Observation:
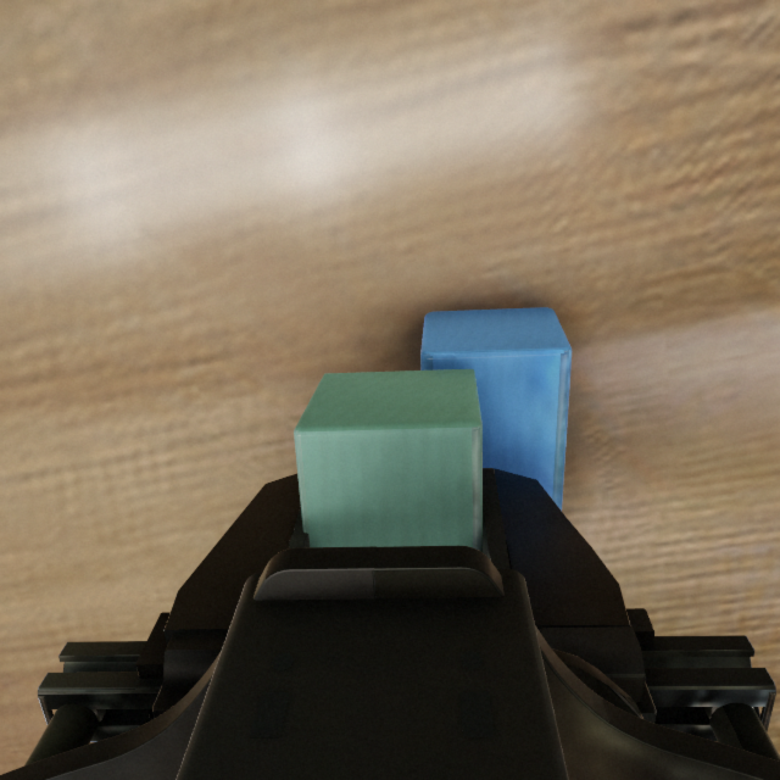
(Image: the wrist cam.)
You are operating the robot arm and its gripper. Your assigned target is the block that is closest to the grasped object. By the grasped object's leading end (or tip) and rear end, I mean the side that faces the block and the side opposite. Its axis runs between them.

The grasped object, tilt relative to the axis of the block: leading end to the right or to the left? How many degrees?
left, 1°

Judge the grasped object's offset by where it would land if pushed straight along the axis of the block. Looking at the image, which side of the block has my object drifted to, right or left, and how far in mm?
Left, 19.4 mm

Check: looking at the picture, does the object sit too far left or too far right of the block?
Too far left

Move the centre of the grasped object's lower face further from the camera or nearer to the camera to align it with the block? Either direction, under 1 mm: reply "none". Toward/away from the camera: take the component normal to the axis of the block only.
nearer

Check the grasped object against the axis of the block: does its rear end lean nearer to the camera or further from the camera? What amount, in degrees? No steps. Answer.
nearer, 4°

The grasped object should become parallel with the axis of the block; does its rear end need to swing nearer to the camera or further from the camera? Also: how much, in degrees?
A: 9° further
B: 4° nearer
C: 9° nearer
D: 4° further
D
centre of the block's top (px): (494, 484)
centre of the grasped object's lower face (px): (404, 508)
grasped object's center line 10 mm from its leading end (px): (403, 533)
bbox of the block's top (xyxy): [420, 348, 573, 598]
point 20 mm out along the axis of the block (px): (504, 540)
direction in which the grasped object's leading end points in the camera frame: [0.04, -0.32, 0.95]
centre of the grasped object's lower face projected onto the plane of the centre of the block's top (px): (404, 501)
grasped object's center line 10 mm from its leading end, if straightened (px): (402, 536)
